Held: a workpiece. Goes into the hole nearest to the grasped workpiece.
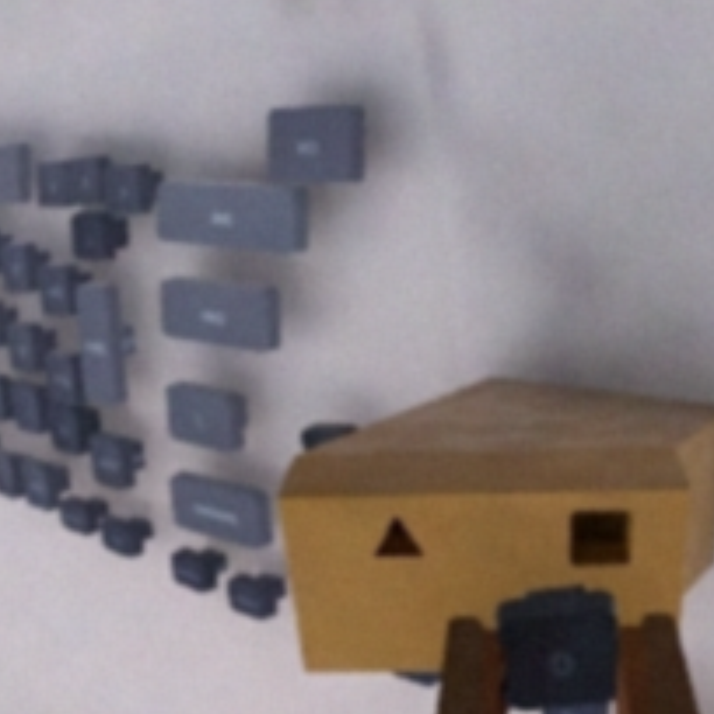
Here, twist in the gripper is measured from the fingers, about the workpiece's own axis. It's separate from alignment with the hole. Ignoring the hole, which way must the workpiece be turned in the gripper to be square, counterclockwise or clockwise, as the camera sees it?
It must be turned clockwise in the gripper.

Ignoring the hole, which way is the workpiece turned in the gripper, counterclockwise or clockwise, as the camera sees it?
It's turned counterclockwise in the gripper.

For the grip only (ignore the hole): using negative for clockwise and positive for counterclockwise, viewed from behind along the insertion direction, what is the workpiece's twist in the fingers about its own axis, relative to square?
7°

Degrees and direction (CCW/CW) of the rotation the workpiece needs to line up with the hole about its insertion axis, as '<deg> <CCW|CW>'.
6 CW

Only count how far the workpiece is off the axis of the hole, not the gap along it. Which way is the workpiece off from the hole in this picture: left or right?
left

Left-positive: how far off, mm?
7.8 mm

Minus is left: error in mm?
-7.8 mm

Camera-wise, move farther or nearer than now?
Nearer

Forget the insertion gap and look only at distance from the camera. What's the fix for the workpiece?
Move it toward the camera.
